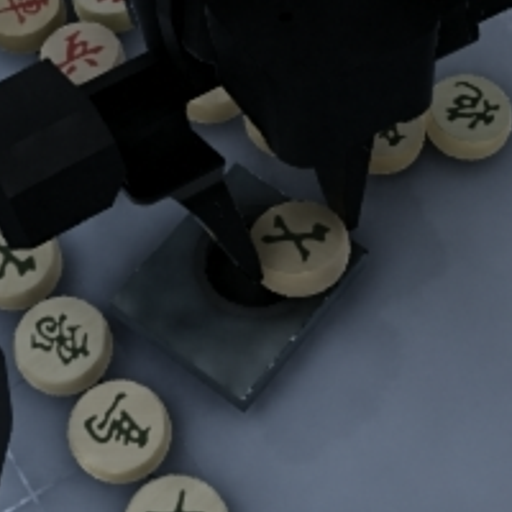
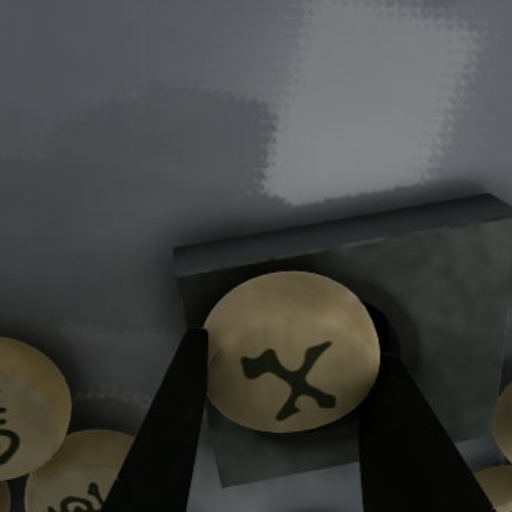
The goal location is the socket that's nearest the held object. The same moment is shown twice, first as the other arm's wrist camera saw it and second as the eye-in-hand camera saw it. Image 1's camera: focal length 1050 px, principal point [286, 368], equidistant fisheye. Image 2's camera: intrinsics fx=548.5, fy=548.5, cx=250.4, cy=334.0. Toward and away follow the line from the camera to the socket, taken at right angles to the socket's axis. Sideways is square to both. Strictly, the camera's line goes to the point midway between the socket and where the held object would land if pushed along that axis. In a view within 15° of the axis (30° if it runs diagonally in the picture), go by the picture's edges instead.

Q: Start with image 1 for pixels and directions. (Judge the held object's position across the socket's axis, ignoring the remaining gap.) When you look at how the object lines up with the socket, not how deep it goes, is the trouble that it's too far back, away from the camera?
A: No
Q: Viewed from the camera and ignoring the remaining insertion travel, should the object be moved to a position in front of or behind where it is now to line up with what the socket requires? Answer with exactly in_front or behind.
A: behind
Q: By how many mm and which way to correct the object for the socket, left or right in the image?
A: 16.2 mm left
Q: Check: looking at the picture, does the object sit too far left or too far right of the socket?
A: Too far right
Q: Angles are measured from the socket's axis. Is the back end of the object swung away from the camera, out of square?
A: Yes
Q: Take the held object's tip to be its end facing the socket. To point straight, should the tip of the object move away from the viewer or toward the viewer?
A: away
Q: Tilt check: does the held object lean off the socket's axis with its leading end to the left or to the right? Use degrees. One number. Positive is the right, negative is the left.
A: 6
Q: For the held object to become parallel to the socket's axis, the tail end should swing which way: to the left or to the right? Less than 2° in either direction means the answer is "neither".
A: right
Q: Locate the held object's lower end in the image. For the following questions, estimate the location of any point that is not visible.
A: [300, 259]
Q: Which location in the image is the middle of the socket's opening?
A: [256, 259]
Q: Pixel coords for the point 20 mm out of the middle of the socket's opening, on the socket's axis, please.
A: [254, 234]
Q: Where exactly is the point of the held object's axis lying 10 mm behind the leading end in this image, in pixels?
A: [297, 242]
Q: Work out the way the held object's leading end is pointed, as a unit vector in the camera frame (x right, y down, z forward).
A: [0.11, 0.53, 0.84]
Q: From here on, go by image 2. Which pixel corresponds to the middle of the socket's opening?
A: [321, 369]
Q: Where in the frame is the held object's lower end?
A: [284, 334]
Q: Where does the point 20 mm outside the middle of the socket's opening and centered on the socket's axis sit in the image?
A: [344, 424]
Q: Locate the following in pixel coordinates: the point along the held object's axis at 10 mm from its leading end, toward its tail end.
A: [289, 368]
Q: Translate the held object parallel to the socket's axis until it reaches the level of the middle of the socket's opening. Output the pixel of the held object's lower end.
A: [280, 324]
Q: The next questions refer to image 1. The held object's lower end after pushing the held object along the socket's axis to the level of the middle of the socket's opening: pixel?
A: [300, 264]
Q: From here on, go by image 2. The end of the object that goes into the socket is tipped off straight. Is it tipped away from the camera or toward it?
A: toward
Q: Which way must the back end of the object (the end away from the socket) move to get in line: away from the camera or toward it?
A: Toward it
